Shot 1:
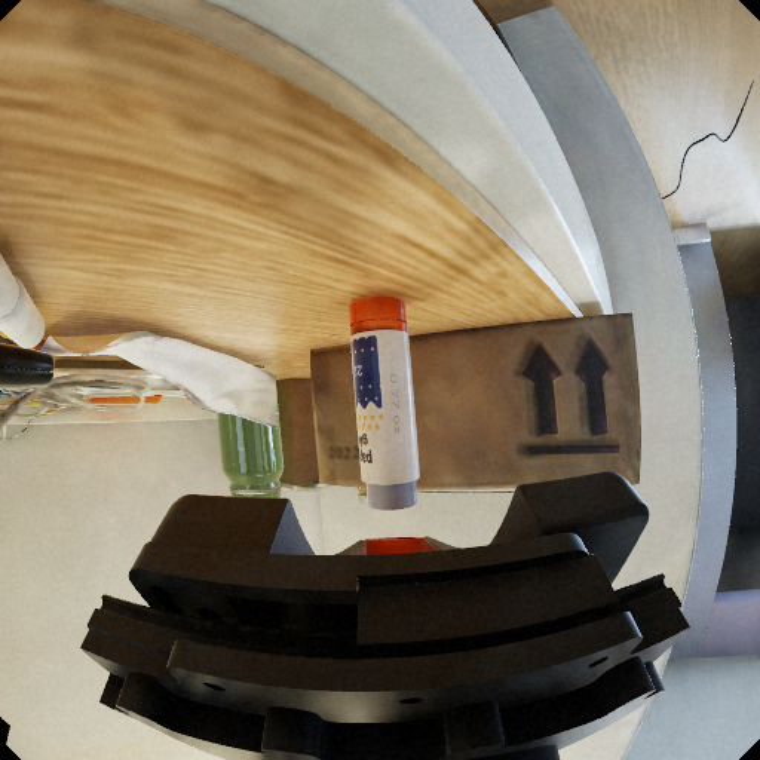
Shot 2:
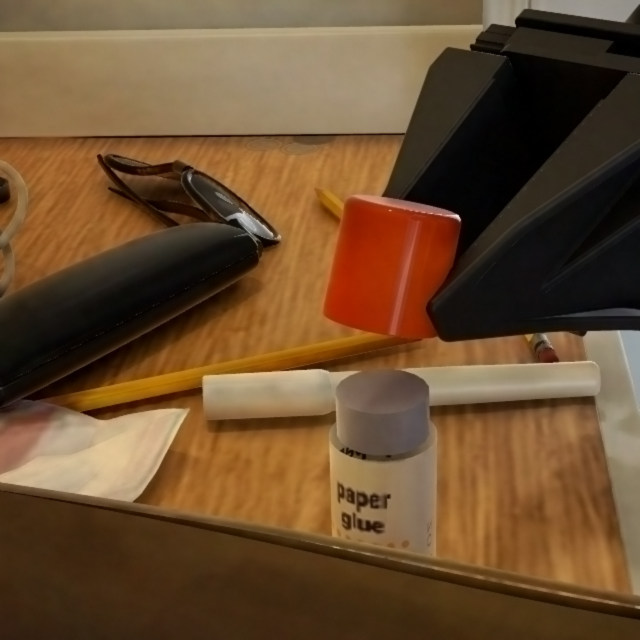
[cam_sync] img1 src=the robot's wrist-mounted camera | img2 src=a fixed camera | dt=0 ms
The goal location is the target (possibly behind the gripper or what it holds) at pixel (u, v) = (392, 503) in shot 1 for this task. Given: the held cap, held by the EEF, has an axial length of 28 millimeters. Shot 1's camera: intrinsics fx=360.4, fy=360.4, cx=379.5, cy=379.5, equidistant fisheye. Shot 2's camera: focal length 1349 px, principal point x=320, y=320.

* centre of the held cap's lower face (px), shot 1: x=394, y=538
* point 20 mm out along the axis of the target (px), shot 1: x=394, y=544
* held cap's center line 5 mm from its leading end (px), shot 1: x=394, y=549
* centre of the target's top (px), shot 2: x=382, y=390
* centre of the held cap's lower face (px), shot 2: x=380, y=324
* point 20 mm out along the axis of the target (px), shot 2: x=380, y=312
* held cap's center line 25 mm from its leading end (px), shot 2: x=400, y=215
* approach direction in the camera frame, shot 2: [0.04, 0.90, 0.43]
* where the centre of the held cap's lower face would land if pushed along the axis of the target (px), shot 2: x=382, y=390
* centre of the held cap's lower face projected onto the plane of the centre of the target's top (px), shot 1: x=392, y=503
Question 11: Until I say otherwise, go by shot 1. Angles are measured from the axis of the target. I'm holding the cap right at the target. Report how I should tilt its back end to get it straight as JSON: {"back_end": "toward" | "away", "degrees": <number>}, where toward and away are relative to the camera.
{"back_end": "away", "degrees": 19.6}
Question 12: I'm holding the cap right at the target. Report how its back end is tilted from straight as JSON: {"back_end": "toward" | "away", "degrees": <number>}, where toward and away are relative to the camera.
{"back_end": "toward", "degrees": 19.6}
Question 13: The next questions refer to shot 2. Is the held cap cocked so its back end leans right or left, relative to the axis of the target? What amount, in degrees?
right, 11.8 degrees
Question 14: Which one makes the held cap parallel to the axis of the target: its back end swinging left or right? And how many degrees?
left, 11.8 degrees
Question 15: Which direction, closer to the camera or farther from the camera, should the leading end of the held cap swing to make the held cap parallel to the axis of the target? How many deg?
farther, 15.8 degrees
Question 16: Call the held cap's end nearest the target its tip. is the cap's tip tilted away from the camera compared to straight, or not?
no
